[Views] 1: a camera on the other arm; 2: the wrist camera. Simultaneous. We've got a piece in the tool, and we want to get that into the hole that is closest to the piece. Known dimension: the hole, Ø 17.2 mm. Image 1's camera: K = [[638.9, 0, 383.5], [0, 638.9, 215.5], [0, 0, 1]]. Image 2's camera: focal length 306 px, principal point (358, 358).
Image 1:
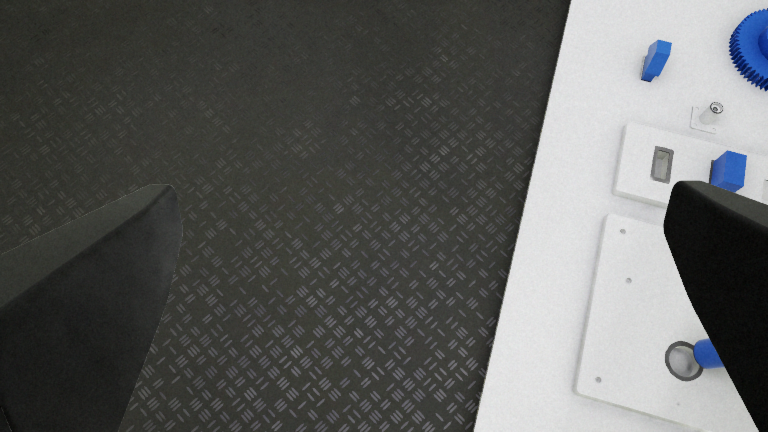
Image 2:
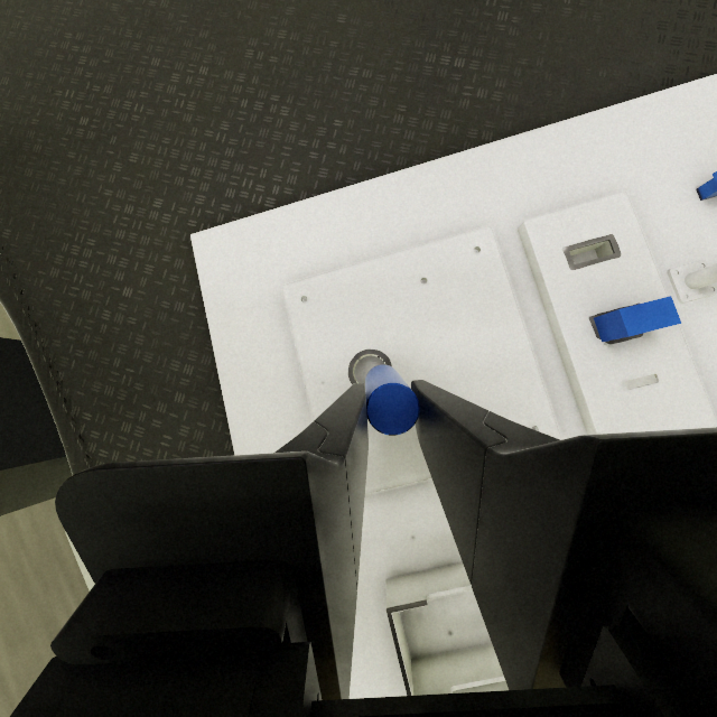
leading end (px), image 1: (705, 354)
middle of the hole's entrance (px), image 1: (684, 361)
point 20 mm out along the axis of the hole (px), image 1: (701, 356)
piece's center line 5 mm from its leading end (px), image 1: (711, 353)
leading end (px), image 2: (382, 381)
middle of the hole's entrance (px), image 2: (370, 371)
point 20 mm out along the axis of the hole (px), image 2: (367, 368)
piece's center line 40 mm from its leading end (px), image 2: (390, 402)
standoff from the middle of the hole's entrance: 0.91 cm
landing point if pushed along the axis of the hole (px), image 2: (382, 382)
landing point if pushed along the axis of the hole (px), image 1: (697, 356)

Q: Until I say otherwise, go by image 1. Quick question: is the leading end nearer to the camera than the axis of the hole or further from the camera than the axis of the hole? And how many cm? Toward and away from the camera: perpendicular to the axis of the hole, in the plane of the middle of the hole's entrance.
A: further, 0.83 cm

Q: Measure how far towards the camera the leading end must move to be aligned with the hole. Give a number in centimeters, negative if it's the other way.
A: 0.83

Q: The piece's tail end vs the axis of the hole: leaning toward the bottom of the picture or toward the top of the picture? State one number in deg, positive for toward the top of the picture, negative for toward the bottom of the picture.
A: -5
